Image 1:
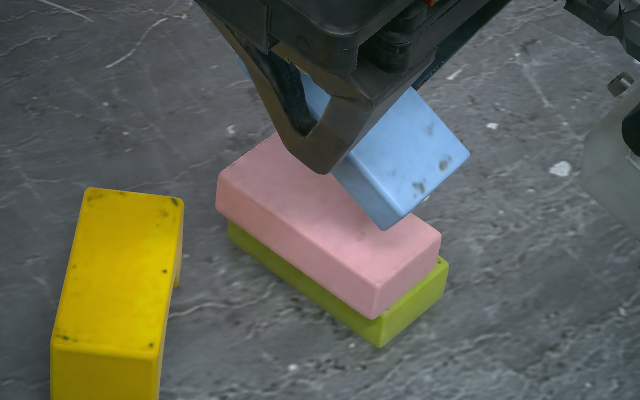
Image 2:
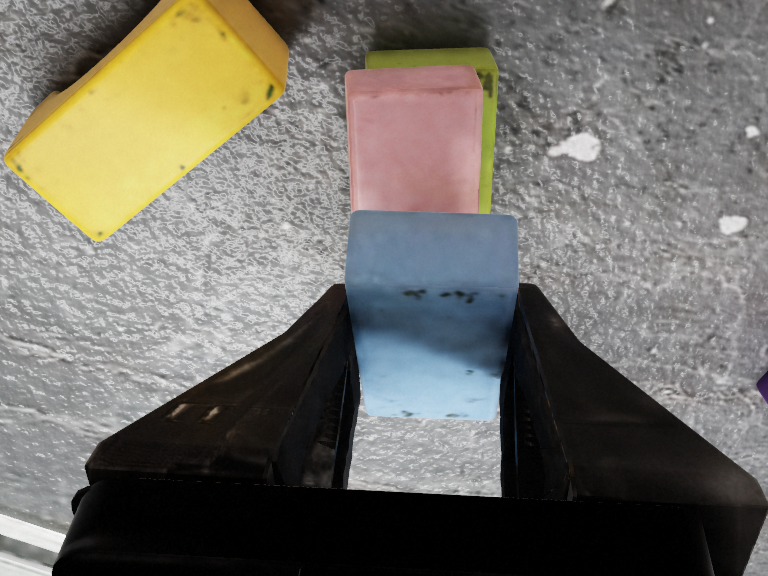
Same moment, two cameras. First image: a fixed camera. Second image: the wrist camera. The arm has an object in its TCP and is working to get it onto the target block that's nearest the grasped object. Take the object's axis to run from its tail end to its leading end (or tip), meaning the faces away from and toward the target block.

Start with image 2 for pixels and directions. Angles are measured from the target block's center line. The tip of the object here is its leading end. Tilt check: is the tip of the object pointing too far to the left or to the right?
right
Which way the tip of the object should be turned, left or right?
It should be turned to the left.
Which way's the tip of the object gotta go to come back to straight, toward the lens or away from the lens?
Away
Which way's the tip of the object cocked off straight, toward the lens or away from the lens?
Toward
